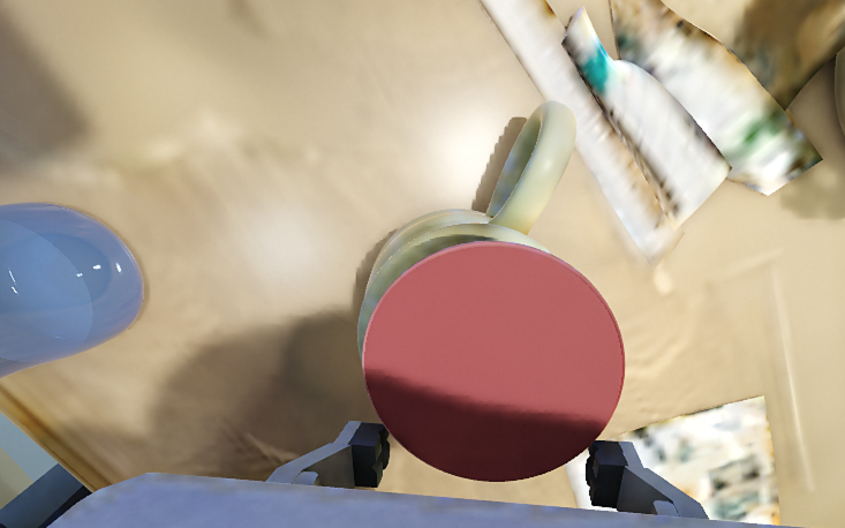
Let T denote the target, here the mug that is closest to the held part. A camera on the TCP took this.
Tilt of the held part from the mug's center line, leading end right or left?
Right
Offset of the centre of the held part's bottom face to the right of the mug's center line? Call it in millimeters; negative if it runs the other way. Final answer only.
2
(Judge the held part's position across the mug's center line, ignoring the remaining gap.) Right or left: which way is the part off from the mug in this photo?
It's off to the right.
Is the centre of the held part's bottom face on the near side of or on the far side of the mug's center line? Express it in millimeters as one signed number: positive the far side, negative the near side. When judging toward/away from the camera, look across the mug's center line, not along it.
-4
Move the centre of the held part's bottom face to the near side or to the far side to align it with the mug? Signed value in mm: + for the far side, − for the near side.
4
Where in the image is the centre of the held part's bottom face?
(490, 371)
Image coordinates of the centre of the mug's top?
(475, 346)
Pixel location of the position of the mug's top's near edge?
(436, 240)
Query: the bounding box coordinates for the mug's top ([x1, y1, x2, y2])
[363, 232, 581, 438]
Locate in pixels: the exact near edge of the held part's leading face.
(447, 247)
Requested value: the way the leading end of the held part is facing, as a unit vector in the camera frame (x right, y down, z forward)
[0.08, -0.38, 0.92]
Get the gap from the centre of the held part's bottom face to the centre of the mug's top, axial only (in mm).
36
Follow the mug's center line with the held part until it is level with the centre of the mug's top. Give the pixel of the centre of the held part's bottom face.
(477, 336)
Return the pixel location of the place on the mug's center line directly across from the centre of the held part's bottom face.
(488, 382)
